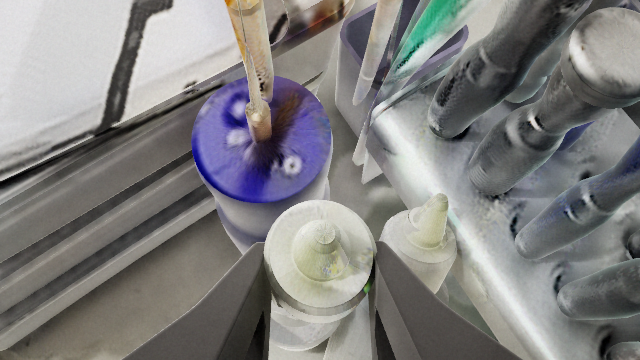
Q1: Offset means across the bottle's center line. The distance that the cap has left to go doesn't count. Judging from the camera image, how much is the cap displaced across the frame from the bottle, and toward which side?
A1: 7 mm toward the right

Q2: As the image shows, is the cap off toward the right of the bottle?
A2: Yes

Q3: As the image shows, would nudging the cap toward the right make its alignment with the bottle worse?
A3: Yes

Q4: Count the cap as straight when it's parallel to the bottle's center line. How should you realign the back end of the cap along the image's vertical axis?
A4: Tilt it down
